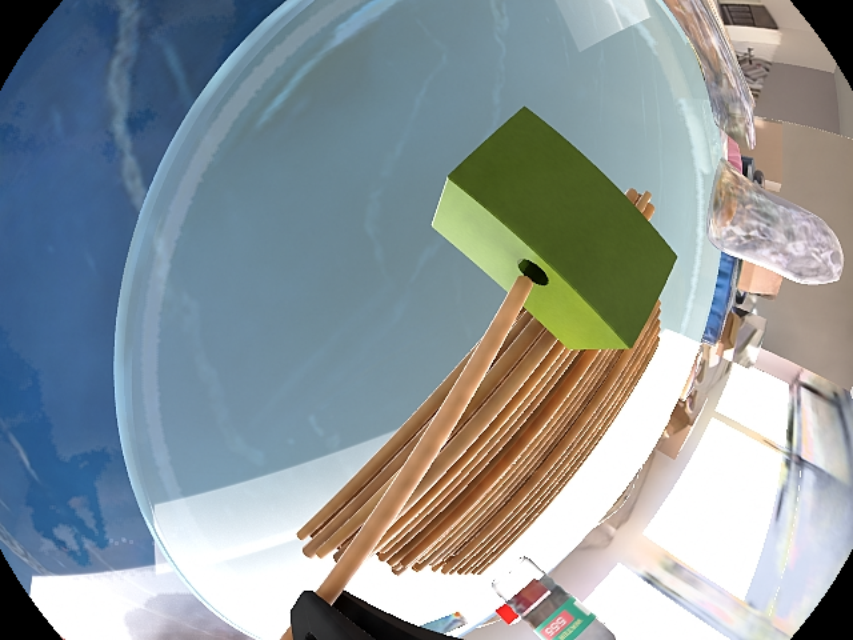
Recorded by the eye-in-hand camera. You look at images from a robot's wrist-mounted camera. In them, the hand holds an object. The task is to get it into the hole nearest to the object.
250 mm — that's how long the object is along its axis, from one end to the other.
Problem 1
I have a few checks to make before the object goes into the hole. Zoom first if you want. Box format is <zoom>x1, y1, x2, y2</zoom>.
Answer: <zoom>430, 200, 570, 340</zoom>
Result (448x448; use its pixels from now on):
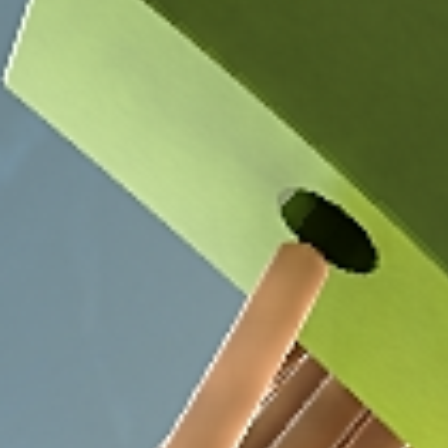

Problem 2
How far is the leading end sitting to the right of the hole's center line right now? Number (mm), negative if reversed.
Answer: 0

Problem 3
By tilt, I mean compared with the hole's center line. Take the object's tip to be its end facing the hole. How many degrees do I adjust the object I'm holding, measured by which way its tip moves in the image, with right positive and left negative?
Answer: 9°

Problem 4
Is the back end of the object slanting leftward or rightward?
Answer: It slants rightward.

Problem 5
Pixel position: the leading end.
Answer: (307, 252)

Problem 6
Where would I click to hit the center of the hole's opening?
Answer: (327, 232)

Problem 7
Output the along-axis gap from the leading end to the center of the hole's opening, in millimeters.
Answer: 3

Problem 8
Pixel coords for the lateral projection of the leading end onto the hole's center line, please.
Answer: (310, 253)

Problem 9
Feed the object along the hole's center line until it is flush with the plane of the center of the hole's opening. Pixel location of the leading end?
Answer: (323, 230)
